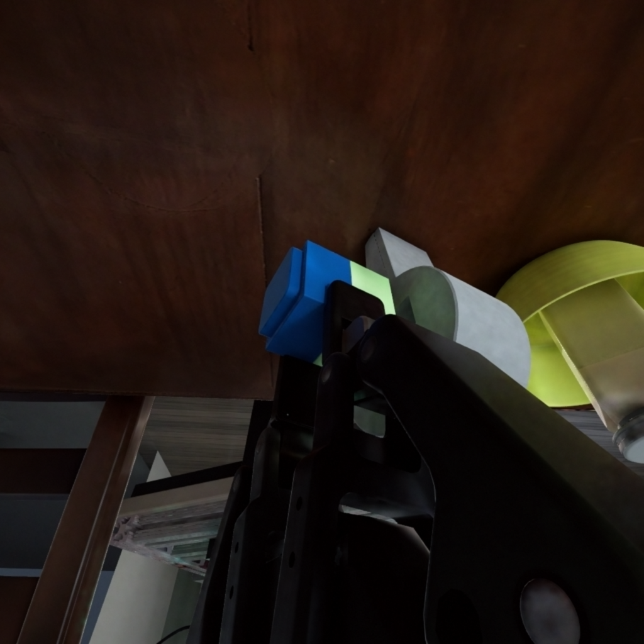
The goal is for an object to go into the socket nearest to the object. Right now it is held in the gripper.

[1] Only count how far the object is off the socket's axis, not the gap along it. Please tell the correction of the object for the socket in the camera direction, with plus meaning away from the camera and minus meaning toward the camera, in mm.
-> -2.6 mm

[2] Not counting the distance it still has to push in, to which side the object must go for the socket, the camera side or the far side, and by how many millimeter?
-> To the camera side, 2.6 mm.

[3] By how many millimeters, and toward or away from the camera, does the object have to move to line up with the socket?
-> 2.6 mm toward the camera.

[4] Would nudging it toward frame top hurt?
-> Yes
